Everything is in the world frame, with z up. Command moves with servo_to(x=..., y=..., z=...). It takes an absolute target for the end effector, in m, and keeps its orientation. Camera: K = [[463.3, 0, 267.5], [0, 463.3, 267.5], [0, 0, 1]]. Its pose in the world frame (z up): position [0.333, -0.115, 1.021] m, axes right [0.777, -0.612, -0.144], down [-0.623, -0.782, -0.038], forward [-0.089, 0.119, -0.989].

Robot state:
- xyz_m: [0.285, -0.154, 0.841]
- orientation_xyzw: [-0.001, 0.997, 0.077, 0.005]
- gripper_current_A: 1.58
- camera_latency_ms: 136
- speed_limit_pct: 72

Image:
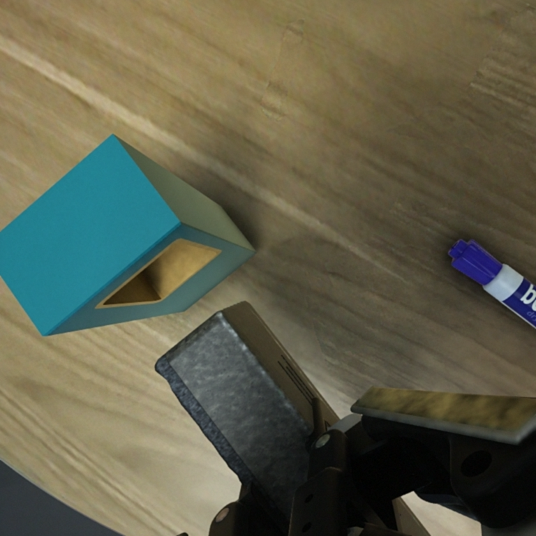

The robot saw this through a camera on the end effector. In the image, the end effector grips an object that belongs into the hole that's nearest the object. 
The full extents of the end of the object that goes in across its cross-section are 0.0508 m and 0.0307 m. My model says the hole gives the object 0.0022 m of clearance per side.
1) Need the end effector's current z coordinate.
0.841

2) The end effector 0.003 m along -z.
servo_to(x=0.285, y=-0.154, z=0.838)

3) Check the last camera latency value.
136 ms
